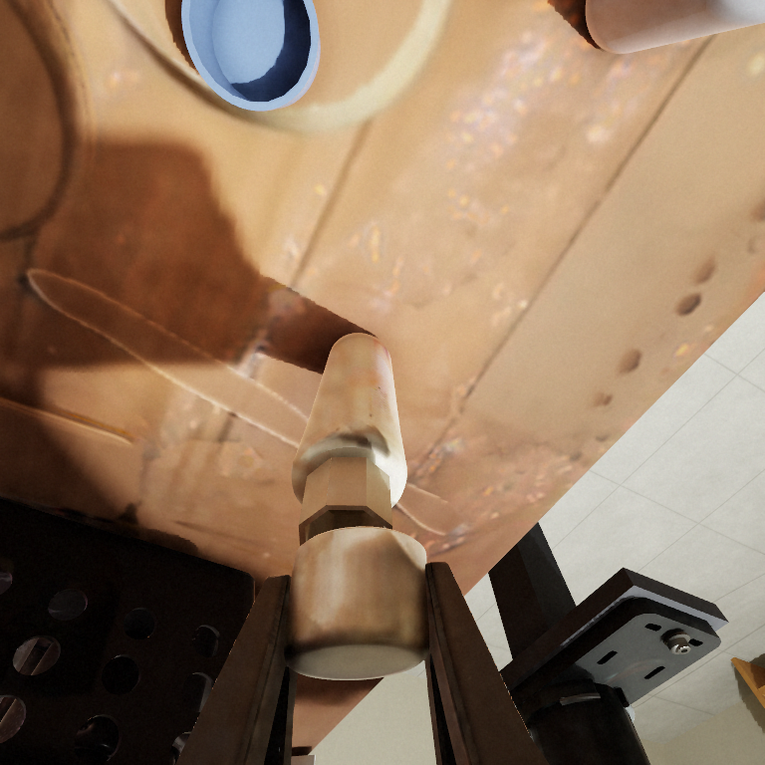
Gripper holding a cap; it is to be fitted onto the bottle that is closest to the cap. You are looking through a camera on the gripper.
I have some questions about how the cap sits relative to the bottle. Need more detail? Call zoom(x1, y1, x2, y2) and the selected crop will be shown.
zoom(210, 430, 490, 710)
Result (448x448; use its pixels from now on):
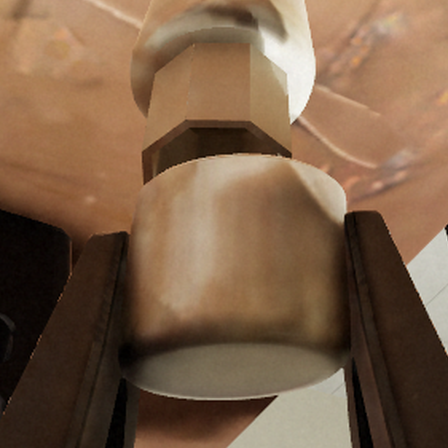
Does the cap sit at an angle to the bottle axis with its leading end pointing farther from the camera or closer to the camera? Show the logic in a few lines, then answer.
If it were straight, the cap would be seen about 51° from end-on
It's seen about 67° from end-on
Its back end leans 67 - 51 = 16° farther from the camera, so its leading end points closer to the camera
=> Closer
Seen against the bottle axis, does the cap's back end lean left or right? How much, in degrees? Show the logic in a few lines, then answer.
Leading end at (240, 198)
20 mm back along its center line: (236, 373)
If it were straight, that would be at (238, 352)
The difference has a component of 1.1 px left
At about 9.07 px/mm, that's 1.1 / 9.07 = 0.1 mm
Its back end leans asin(0.1 / 20) = 0° that way
=> 0°
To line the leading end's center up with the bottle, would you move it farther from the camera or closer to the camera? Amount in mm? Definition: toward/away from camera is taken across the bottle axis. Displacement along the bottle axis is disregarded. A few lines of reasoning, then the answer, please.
Leading end at (240, 198), bottle at (216, 173)
Gap along the axis ≈ 6.3 mm
Pushed straight on, it lands at (241, 161)
Its miss has a component of 13.2 px closer to the camera
Scale that way ≈ 4.96 px/mm
Offset = 13.2 / 4.96 = 2.7 mm
=> Farther, 2.7 mm
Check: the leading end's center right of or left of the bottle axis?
Right
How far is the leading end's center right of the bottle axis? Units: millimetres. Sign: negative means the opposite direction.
3.5
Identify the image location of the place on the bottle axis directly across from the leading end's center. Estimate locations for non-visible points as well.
(214, 211)
